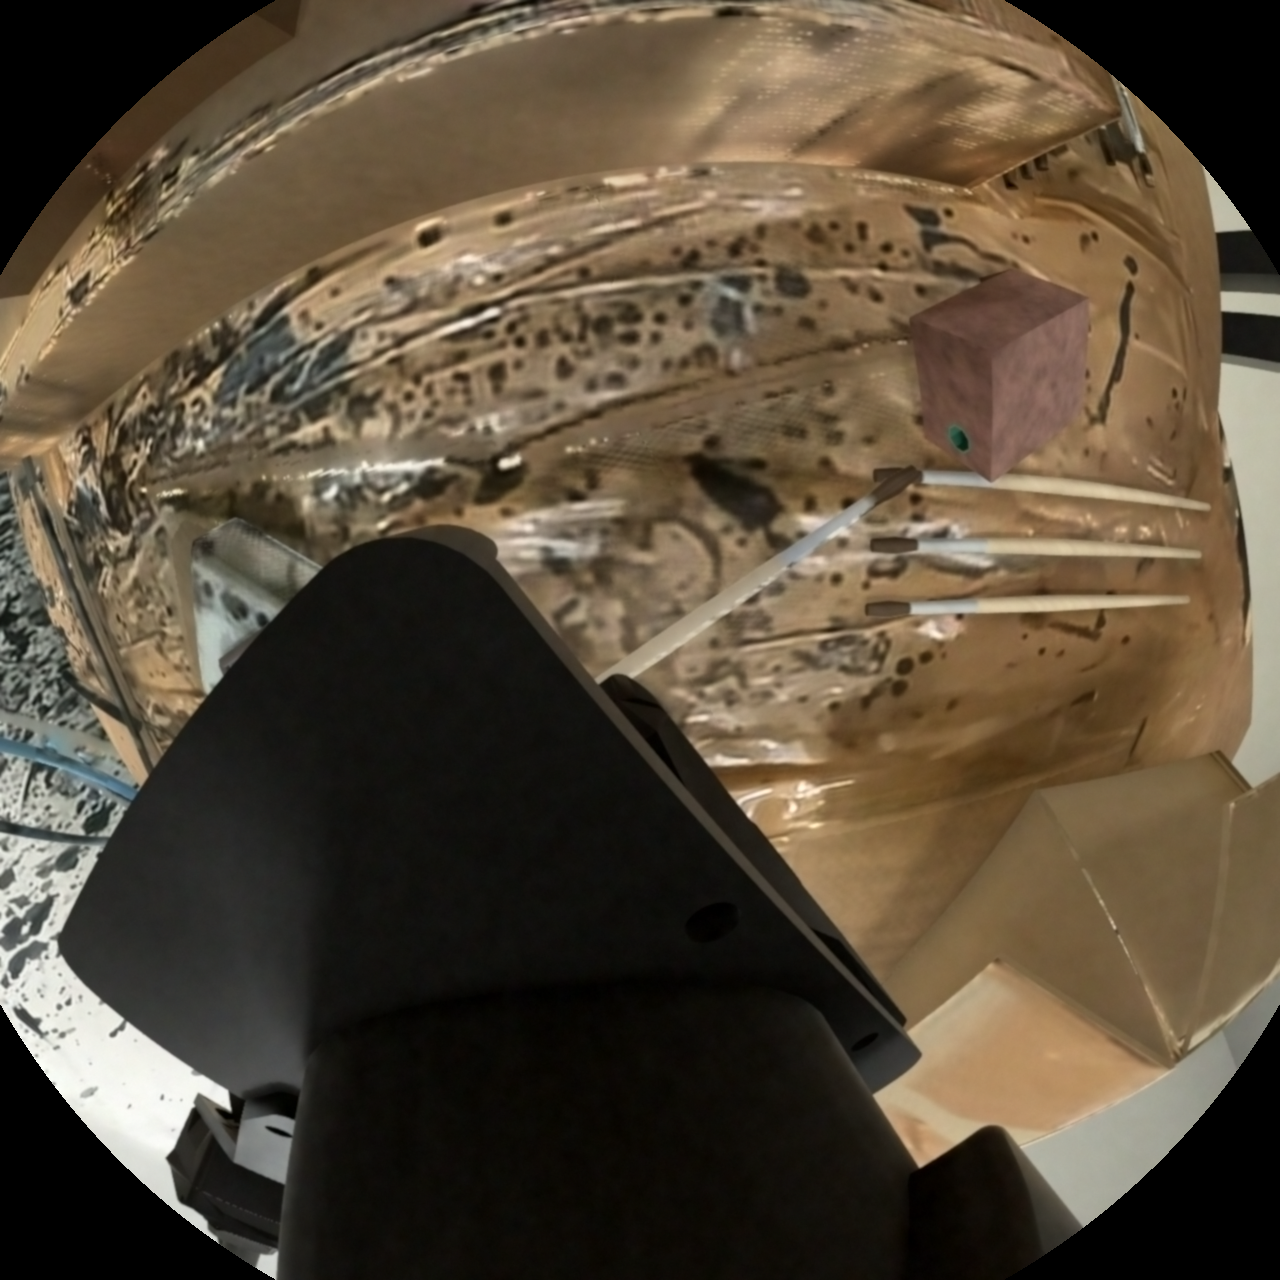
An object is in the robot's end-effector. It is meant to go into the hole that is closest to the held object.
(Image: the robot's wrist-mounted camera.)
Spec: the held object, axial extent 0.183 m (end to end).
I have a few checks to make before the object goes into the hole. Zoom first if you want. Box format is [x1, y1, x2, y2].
[840, 410, 1000, 570]
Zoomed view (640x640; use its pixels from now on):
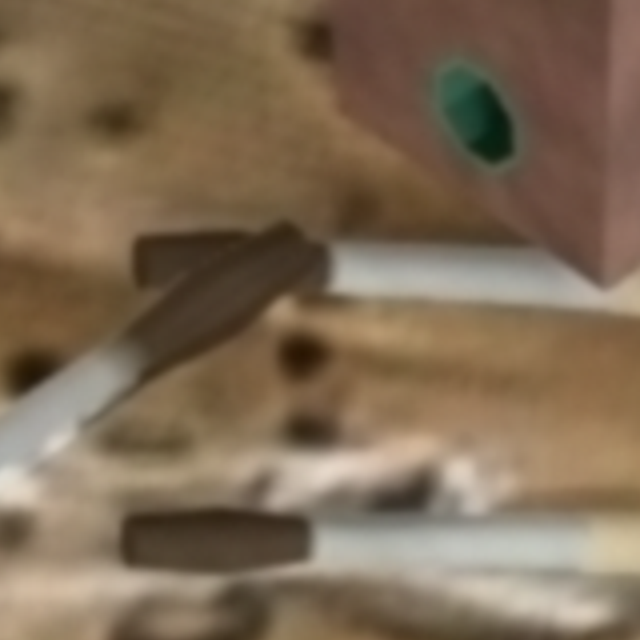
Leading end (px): x=295, y=245
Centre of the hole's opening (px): x=476, y=116
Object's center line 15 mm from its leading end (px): x=133, y=358
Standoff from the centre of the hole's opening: 12.7 mm
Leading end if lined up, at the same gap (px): x=346, y=204
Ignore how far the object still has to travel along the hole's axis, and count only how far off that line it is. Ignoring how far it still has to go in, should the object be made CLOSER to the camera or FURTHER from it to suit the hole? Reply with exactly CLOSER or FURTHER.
CLOSER
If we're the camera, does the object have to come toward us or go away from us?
toward us
